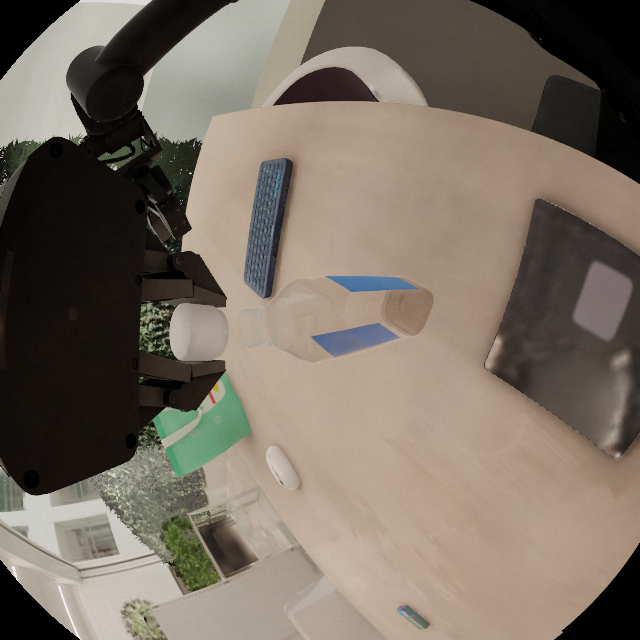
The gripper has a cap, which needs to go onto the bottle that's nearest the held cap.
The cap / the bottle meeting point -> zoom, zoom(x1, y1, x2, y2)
zoom(170, 240, 330, 400)
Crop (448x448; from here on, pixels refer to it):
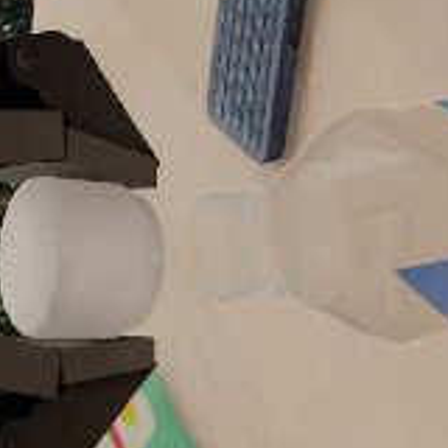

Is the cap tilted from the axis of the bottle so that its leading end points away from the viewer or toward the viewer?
Away

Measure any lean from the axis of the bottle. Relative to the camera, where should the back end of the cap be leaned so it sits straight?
Away from the camera

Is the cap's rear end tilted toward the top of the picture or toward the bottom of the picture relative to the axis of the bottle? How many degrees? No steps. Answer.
Up, 9.4°

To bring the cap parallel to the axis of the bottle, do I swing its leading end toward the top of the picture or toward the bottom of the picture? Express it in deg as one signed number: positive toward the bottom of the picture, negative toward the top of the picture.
-9.4

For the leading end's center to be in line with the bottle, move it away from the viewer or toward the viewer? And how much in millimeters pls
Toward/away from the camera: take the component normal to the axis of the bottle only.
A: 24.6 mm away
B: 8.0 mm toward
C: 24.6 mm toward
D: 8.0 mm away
D

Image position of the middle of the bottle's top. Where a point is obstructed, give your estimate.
[214, 247]

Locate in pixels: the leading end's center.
[128, 261]

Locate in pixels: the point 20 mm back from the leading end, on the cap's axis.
[45, 257]

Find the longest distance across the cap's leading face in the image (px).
137 px

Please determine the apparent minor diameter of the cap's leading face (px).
70 px

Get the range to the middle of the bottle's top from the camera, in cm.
18.4 cm

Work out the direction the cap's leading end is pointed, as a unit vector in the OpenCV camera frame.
[0.60, 0.07, 0.80]

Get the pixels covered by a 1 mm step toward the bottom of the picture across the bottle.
4.2
